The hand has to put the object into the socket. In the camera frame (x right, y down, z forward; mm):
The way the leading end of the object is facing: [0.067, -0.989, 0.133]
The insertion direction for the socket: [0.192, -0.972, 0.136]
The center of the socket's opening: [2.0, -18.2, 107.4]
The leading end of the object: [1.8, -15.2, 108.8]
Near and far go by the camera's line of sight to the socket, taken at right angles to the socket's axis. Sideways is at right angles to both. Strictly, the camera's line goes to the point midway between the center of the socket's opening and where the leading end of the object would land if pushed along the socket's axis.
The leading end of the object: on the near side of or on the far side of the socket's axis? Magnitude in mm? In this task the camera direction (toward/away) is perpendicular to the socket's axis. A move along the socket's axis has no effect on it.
Far side, 1.8 mm
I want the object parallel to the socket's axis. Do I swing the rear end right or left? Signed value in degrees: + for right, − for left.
-7
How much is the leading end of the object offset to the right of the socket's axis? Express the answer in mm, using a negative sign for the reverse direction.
0.4
